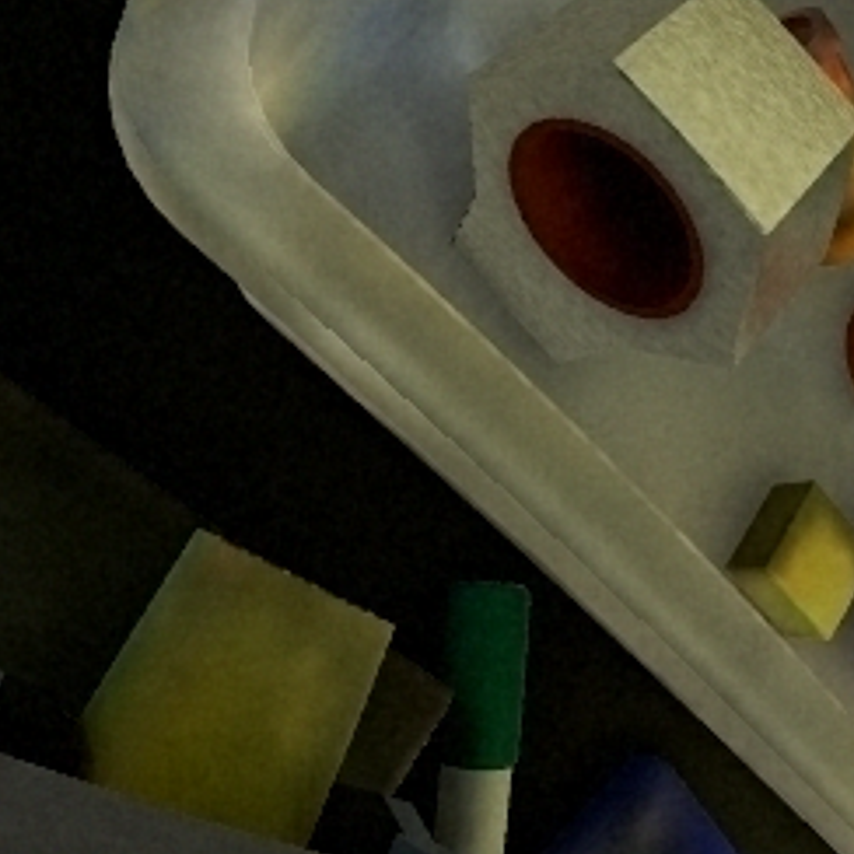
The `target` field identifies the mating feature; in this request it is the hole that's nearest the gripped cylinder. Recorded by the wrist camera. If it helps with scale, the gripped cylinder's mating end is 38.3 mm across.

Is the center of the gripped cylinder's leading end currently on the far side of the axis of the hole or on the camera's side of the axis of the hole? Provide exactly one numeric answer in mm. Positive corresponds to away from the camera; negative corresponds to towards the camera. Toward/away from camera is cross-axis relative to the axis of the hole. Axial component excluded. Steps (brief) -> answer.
Leading end at (296, 576), hole at (601, 222)
Gap along the axis ≈ 86.5 mm
Pushed straight in, it lands at (647, 235)
Its miss has a component of 23.3 px towards the camera
Scale that way ≈ 3.27 px/mm
Offset = 23.3 / 3.27 = 7.1 mm
Final answer: -7.1
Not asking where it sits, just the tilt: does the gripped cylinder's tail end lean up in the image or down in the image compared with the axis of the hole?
Down
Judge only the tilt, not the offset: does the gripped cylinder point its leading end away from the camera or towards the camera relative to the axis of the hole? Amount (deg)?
Towards, 10°
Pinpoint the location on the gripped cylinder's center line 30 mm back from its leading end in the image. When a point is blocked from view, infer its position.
(205, 757)
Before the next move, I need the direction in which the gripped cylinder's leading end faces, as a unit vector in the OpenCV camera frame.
[0.45, -0.89, 0.08]
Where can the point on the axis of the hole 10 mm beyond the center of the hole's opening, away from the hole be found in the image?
(569, 252)
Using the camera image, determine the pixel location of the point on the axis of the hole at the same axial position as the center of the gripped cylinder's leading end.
(257, 546)
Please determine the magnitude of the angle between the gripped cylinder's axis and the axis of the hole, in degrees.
22°
